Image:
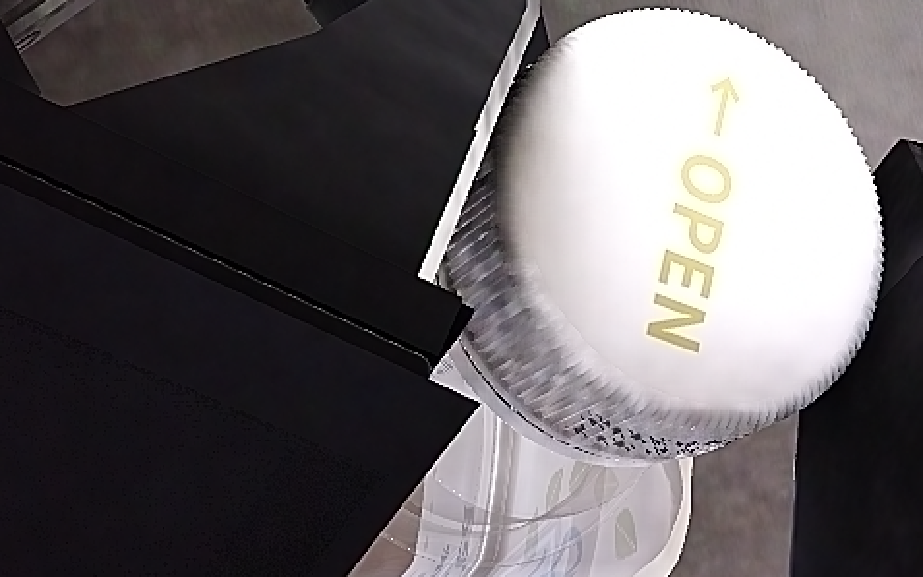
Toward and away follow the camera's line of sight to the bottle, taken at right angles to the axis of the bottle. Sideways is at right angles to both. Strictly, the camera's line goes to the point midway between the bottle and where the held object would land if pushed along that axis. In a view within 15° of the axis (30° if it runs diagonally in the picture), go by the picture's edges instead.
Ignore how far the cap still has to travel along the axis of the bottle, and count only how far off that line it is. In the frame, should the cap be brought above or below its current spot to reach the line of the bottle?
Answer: Below

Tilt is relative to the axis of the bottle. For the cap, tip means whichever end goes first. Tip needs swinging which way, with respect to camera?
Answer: Away from the camera.

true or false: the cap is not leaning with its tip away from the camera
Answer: true

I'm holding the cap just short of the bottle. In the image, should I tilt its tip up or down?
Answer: Up

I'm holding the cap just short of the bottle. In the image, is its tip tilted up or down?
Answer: Down

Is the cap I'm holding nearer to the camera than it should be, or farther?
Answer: It's farther than it should be.

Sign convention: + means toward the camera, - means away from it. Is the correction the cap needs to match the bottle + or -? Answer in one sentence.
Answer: The correction is +.
